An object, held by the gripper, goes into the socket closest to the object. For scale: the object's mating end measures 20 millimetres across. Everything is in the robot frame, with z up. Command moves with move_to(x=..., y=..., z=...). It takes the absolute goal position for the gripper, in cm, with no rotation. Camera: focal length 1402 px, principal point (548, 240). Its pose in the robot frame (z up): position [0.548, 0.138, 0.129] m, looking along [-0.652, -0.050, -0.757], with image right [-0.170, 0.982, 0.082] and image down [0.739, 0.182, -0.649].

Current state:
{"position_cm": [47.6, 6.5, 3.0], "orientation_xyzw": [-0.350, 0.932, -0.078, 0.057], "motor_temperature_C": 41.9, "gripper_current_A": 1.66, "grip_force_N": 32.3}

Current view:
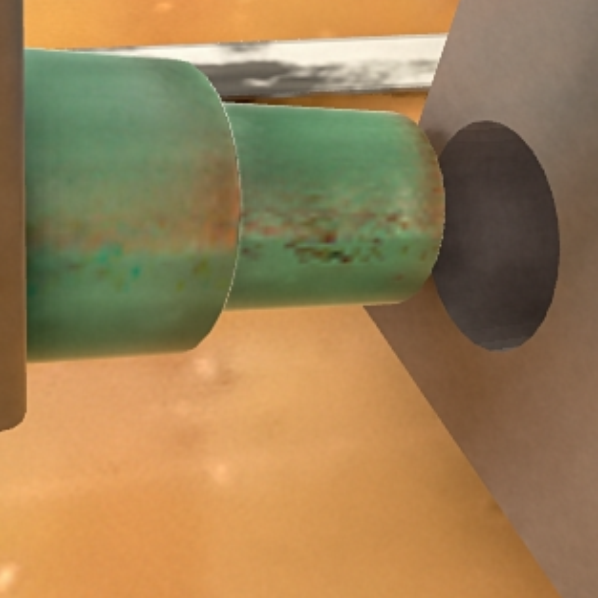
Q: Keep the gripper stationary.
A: move_to(x=47.6, y=6.5, z=3.0)
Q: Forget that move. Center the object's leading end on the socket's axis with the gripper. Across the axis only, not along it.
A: move_to(x=48.2, y=7.2, z=3.4)
